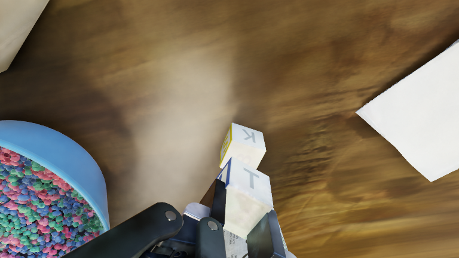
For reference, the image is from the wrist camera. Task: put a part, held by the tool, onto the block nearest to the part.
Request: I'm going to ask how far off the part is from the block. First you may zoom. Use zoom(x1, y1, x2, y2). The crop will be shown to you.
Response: zoom(150, 100, 290, 240)
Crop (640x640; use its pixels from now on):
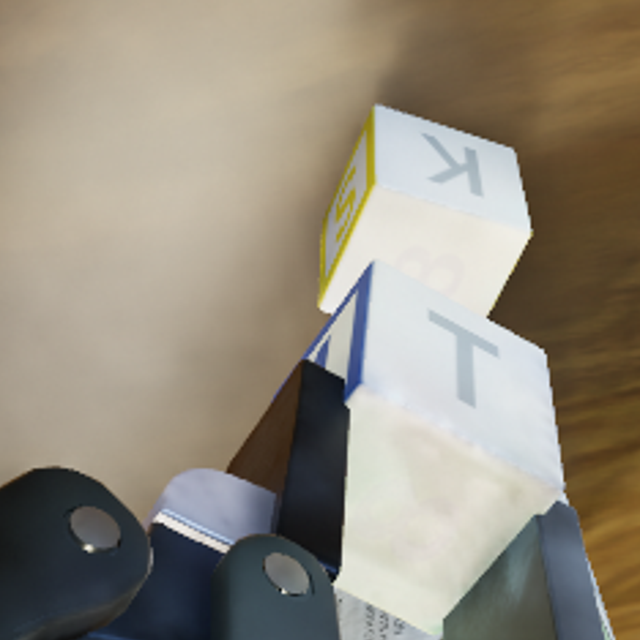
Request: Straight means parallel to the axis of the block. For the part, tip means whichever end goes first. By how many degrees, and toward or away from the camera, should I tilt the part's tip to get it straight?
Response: 6.9 degrees, toward the camera.
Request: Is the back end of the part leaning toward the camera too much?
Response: Yes
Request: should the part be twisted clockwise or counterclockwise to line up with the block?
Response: counterclockwise
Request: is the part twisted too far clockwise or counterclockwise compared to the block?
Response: clockwise
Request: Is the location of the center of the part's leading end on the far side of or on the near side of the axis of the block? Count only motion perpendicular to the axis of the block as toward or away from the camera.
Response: Near side
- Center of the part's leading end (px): x=407, y=374
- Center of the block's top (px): x=423, y=273
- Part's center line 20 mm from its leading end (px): x=404, y=460
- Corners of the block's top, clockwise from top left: x=374, y=181, x=535, y=232, x=468, y=356, x=315, y=312
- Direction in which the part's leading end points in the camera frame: [0.05, -0.40, 0.92]
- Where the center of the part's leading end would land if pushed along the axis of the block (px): x=399, y=240
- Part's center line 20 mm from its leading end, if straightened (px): x=412, y=473
